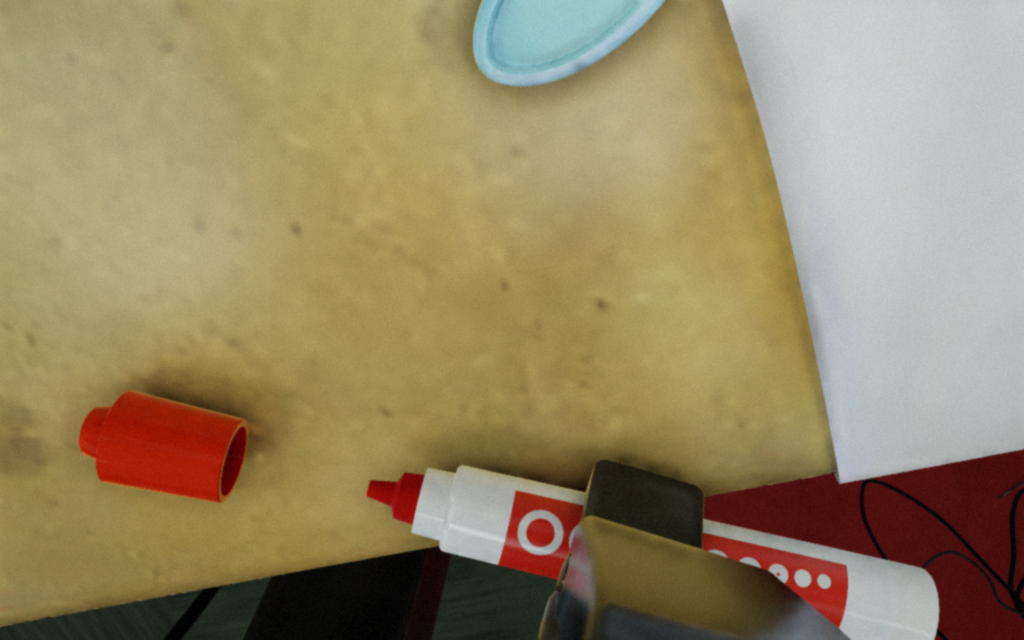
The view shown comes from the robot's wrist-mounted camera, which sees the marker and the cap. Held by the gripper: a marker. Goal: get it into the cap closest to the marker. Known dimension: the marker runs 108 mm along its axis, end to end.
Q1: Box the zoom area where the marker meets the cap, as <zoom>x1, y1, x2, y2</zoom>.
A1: <zoom>160, 190, 610, 640</zoom>
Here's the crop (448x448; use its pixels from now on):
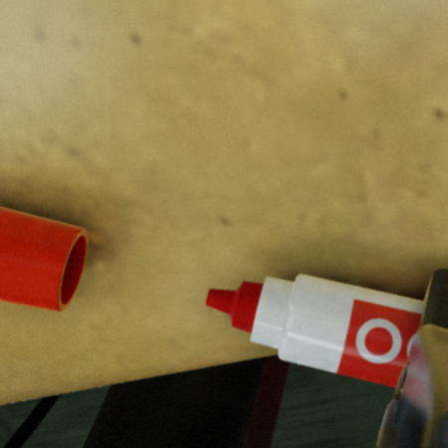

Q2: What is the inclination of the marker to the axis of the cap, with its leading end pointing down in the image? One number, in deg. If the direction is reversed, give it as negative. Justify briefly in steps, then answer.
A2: Leading end at (207, 296)
30 mm back along its center line: (359, 332)
If it were straight, that would be at (360, 330)
The difference has a component of 2.4 px down in the image
At about 5.31 px/mm, that's 2.4 / 5.31 = 0.5 mm
Its tail end leans asin(0.5 / 30) = 1° that way, so its leading end points up in the image
Answer: -1

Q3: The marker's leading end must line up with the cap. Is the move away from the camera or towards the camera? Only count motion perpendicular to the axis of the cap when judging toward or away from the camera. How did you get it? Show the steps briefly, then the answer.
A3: Leading end at (207, 296), cap at (73, 269)
Gap along the axis ≈ 26.7 mm
Pushed straight in, it lands at (71, 267)
Its miss has a component of 2.7 px towards the camera
Scale that way ≈ 1.29 px/mm
Offset = 2.7 / 1.29 = 2.1 mm
Answer: away

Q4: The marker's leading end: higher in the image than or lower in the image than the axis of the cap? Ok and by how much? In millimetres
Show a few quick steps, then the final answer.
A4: Leading end at (207, 296), cap at (73, 269)
Gap along the axis ≈ 26.7 mm
Pushed straight in, it lands at (71, 267)
Its miss has a component of 2.0 px up in the image
Scale that way ≈ 5.31 px/mm
Offset = 2.0 / 5.31 = 0.4 mm
Answer: higher, 0.4 mm

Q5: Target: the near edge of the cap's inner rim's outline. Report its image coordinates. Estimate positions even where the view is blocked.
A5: (64, 268)

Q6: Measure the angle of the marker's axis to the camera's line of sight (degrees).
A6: 84°

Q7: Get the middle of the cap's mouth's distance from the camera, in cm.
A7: 18.6 cm
